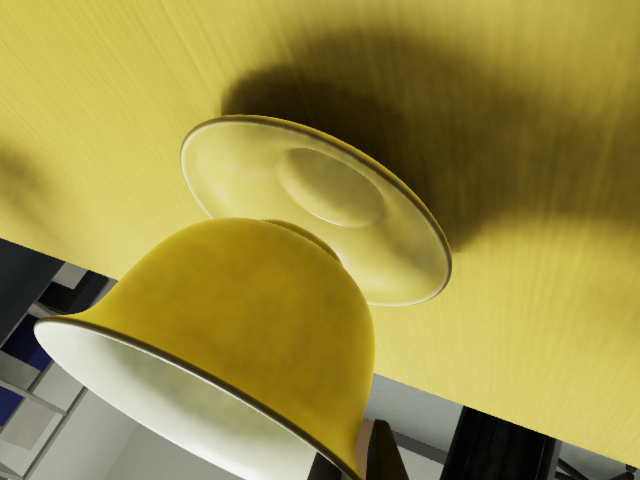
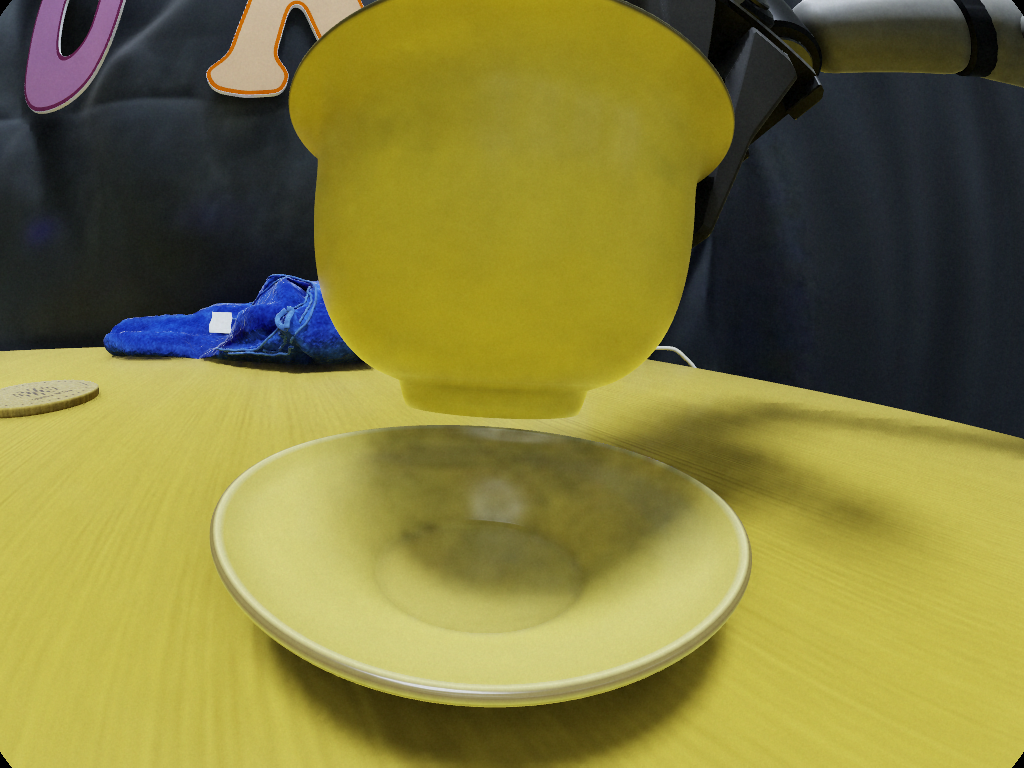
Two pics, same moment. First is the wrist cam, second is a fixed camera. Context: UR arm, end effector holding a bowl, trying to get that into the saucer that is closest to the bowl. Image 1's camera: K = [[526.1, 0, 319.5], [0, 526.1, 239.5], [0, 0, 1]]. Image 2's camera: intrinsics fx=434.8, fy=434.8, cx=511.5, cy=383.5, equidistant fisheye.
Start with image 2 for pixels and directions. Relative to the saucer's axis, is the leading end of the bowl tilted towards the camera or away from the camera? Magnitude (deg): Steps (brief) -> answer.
If it were straight, the bowl would be seen about 78° from end-on
It's seen about 84° from end-on
Its tail end leans 84 - 78 = 6° away from the camera, so its leading end points towards the camera
Final answer: towards, 6°
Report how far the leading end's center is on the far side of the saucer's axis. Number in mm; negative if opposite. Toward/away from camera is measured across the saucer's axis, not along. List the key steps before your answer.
Image 2: leading end at x=491, y=408, saucer at x=483, y=490
Image 1: leading end at x=294, y=255, saucer at x=307, y=228
Let g be the gap along the axis, d the offset away from image 2's camera, and s the offset to the right in image 2
s ≈ 0.5 mm
In image 2 it looks 15.7 mm out along the axis: 0.92 g + 0.39 d = 15.7
In image 1 it looks 9.1 mm out along the axis: 0.9 g - 0.44 d - 0.02 s = 9.1
Solving: g = 13.8 mm, d = 7.6 mm
Final answer: 7.6
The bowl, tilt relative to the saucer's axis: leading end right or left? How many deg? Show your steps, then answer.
Leading end at x=491, y=408
50 mm back along its center line: x=510, y=163
If it were straight, that would be at x=509, y=152
The difference has a component of 1.4 px right
At about 5.03 px/mm, that's 1.4 / 5.03 = 0.3 mm
Its tail end leans asin(0.3 / 50) = 0° that way
Final answer: 0°
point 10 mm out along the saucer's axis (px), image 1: x=294, y=253
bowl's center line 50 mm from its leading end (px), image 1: x=212, y=406
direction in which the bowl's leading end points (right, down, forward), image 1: [0.39, -0.75, 0.53]
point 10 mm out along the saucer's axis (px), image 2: x=486, y=438
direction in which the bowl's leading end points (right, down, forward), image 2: [-0.07, 1.00, 0.04]
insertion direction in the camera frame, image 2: [-0.07, 0.99, 0.15]
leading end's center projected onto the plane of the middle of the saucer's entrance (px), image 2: x=487, y=476
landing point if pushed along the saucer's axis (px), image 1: x=313, y=219
